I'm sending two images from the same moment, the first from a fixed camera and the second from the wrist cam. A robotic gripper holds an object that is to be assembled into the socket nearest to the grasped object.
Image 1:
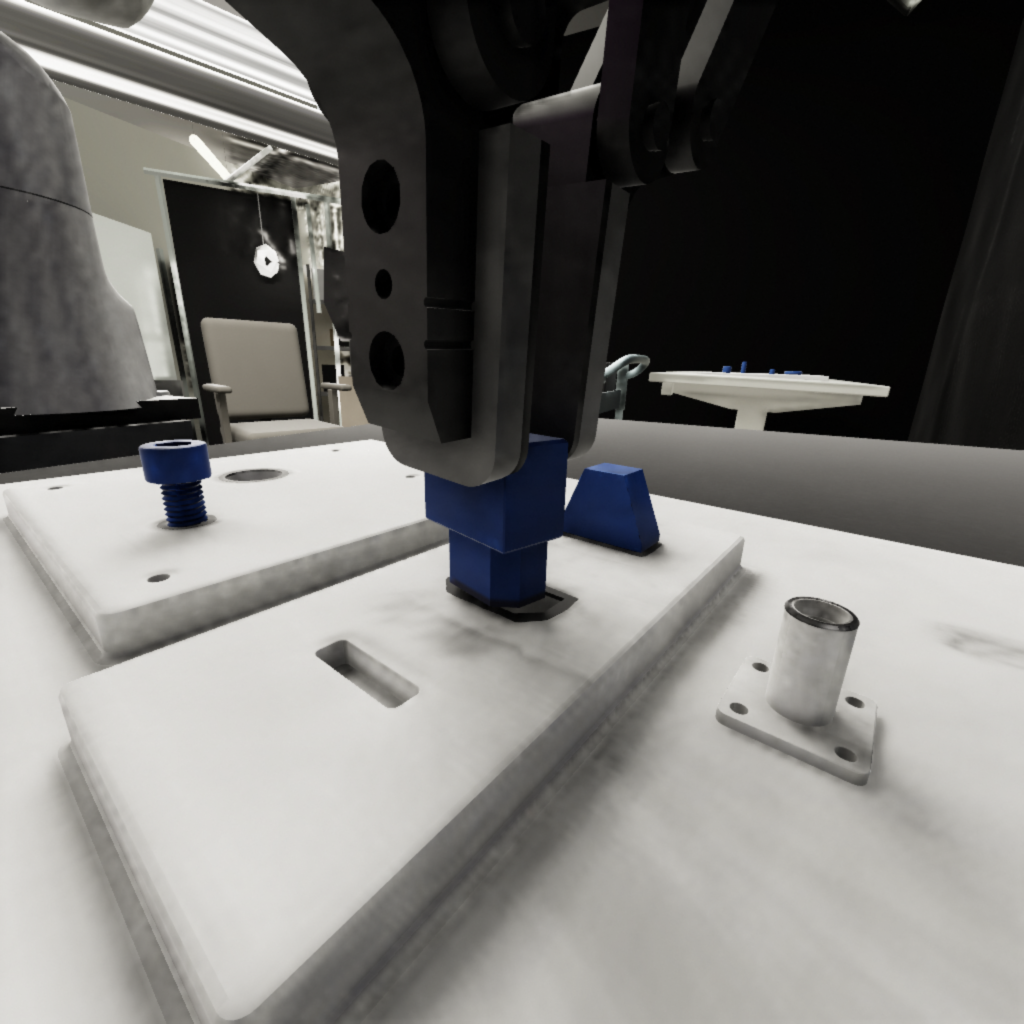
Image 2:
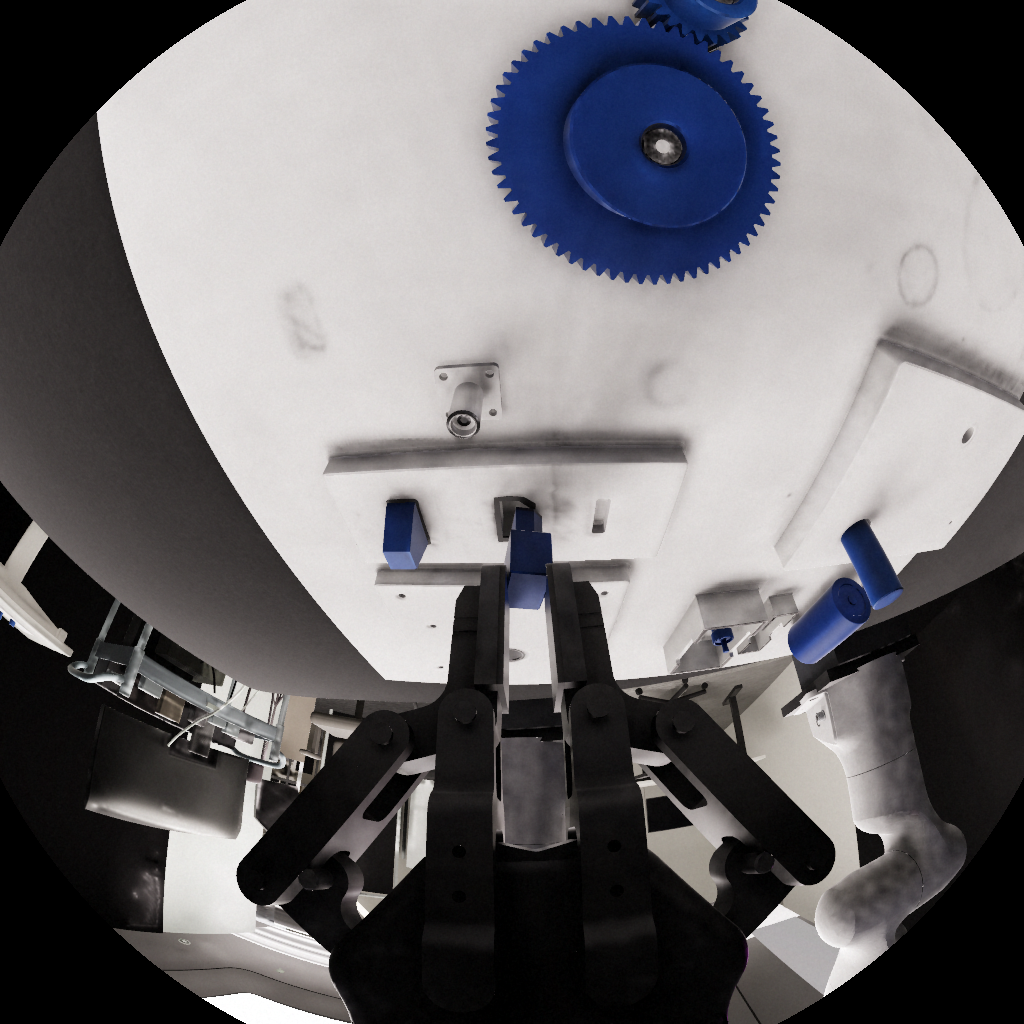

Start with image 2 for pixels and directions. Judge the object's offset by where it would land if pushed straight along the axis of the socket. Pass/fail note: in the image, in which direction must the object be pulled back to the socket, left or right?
Left
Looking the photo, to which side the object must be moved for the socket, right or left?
Left
